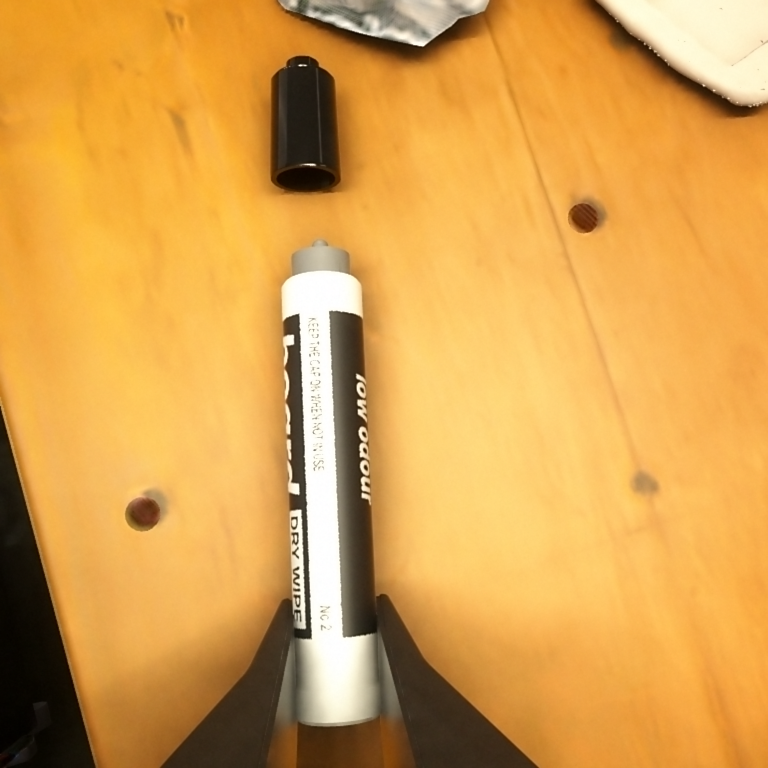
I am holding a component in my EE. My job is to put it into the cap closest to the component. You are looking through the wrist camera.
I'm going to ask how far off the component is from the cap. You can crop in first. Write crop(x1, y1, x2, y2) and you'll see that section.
crop(60, 40, 530, 510)
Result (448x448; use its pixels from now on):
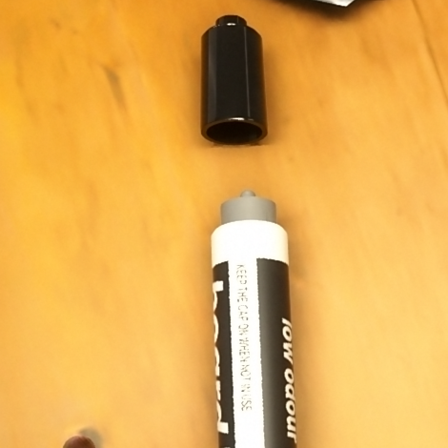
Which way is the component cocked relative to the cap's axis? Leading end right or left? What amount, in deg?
0°
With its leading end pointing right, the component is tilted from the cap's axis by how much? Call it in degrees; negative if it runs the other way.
0
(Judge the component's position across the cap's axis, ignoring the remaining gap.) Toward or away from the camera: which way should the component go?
Away from the camera
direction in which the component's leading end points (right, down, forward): [-0.05, -0.98, 0.20]
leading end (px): [247, 189]
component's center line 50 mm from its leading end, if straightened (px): [254, 399]
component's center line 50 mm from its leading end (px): [256, 398]
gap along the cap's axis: 17.3 mm
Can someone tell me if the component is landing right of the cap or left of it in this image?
It's landing right of it.
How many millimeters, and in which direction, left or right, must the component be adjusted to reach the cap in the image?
2.8 mm, left
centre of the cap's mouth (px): [234, 132]
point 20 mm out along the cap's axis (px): [236, 209]
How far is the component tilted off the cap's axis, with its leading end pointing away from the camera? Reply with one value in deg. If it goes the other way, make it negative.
4
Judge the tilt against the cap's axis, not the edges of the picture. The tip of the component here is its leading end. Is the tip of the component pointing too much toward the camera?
No
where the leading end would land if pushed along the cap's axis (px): [245, 120]
